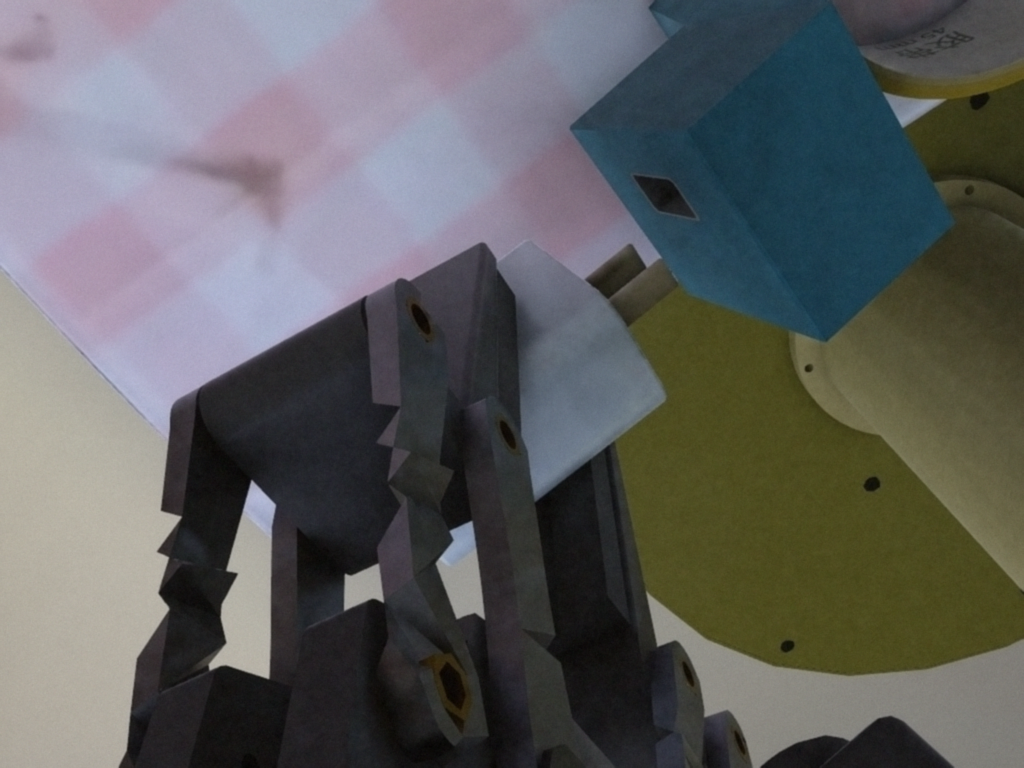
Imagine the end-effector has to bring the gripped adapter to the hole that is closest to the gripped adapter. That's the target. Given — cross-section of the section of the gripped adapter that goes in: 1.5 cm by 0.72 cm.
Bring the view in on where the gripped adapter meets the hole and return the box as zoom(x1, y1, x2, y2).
zoom(460, 170, 790, 500)
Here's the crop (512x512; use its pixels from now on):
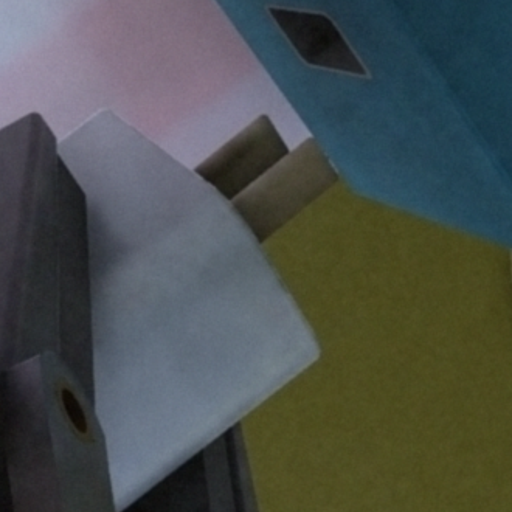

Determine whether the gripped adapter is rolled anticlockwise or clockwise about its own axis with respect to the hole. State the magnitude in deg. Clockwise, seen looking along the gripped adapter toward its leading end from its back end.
5 degrees clockwise

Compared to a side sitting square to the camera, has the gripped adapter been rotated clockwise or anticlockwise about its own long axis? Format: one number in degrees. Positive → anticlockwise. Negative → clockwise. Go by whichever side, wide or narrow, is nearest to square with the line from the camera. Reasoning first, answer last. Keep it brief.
Across its leading end, its midline runs from [290, 121] to [316, 165]
Square to the camera, that would run from [286, 121] to [320, 166]
So it's rolled about 27° clockwise
Final answer: -27

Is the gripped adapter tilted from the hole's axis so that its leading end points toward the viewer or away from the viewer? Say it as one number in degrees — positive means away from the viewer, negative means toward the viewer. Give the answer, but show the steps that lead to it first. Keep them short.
Leading end at [303, 143]
30 mm back along its center line: [108, 290]
If it were straight, that would be at [122, 306]
The difference has a component of 0.8 px away from the viewer
At about 0.84 px/mm, that's 0.8 / 0.84 = 1.0 mm
Its back end leans asin(1.0 / 30) = 2° that way, so its leading end points toward the viewer
Final answer: -2

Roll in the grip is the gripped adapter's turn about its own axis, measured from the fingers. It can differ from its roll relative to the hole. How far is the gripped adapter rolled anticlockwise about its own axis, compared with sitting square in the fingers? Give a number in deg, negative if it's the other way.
3

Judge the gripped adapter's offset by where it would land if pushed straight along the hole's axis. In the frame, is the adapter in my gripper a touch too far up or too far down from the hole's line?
down

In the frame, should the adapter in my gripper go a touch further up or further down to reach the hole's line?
up
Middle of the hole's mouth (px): [316, 40]
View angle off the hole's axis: 73 degrees
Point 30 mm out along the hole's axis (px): [136, 201]
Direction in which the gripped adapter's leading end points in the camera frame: [0.80, -0.60, 0.04]
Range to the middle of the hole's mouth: 20.0 cm
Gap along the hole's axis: 9.8 mm
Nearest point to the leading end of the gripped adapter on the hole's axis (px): [257, 92]
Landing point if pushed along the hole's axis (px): [361, 91]
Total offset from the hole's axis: 8.4 mm
